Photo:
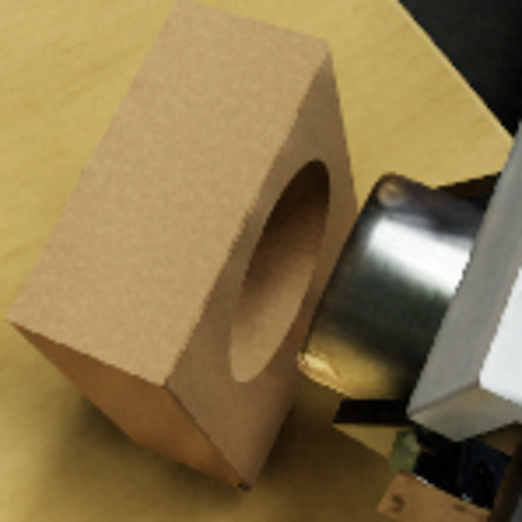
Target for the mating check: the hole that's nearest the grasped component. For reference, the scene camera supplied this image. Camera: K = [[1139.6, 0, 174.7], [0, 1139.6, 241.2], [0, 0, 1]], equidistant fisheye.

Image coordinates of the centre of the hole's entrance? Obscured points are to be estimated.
(282, 271)
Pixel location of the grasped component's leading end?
(339, 268)
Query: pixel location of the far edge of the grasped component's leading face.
(344, 269)
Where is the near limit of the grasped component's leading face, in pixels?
(333, 266)
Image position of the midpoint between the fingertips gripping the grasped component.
(401, 320)
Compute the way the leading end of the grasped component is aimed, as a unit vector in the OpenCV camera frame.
[-0.89, -0.41, 0.19]
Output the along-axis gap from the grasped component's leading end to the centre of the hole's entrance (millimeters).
10.9 mm
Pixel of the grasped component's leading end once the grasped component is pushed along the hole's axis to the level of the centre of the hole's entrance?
(300, 254)
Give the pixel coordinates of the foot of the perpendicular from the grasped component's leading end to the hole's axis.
(322, 286)
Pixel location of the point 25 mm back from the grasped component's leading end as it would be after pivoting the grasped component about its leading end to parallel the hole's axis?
(429, 300)
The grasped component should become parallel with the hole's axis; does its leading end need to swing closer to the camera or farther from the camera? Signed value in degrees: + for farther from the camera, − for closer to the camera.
10
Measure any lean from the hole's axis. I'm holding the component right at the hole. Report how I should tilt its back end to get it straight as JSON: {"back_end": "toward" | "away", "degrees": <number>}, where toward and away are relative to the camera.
{"back_end": "toward", "degrees": 10}
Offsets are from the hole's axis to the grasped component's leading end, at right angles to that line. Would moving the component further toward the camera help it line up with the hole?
Yes
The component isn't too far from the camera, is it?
Yes, it is.
